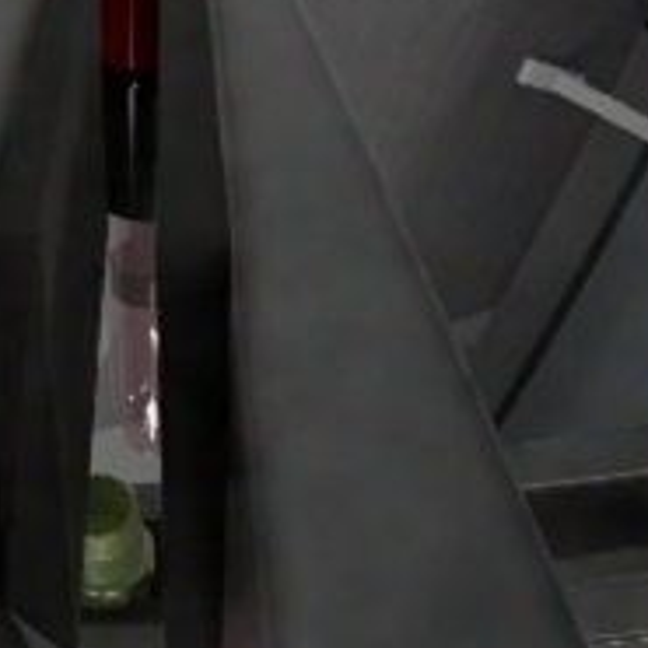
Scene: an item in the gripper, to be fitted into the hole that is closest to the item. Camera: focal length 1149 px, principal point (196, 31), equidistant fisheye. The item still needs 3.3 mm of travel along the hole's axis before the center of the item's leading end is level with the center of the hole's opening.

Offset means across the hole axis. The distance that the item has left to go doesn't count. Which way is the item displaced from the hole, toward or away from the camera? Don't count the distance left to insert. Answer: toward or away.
away
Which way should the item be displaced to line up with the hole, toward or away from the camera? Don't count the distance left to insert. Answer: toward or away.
toward
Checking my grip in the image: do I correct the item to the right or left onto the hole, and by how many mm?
Left, 6.0 mm
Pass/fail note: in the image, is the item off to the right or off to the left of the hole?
Off to the right
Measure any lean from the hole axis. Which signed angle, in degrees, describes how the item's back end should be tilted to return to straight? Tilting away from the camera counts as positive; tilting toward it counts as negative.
-12°
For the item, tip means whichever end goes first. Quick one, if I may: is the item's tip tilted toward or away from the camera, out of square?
Toward
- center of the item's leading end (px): (151, 435)
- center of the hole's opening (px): (96, 504)
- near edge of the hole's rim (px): (98, 535)
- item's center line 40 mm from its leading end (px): (141, 92)
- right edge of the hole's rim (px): (132, 502)
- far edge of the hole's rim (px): (94, 474)
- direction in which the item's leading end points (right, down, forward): [0.00, 0.90, 0.43]
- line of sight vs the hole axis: 29°
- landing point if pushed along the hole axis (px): (151, 452)
